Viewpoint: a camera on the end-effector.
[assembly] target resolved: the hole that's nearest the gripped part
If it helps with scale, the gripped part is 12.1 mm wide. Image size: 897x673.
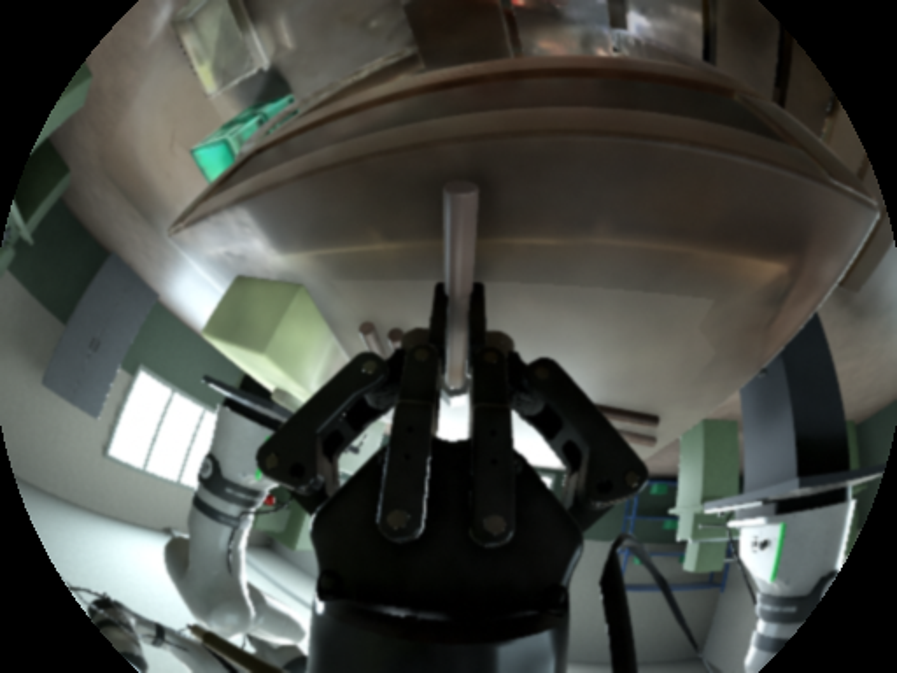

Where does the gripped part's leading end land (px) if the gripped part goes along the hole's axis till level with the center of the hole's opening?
(455, 387)

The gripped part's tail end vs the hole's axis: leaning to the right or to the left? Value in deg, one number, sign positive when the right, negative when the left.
+1

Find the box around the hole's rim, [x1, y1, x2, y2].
[445, 373, 464, 391]

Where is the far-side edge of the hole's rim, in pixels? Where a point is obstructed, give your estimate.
(455, 373)

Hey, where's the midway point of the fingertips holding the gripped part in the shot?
(459, 297)

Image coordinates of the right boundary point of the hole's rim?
(464, 382)

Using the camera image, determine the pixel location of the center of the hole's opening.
(455, 382)

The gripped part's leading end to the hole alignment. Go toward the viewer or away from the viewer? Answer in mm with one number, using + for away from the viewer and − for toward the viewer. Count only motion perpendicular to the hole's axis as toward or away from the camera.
+4

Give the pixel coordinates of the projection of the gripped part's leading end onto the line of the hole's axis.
(455, 376)

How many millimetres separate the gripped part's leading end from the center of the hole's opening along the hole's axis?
Unclear at this size: roughly 0 to 20 mm. A closer look would help.

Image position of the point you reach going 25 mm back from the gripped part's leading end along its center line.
(456, 358)

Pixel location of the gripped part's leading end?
(455, 381)

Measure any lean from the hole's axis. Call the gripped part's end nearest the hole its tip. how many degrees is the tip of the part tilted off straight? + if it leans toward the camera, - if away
+10°
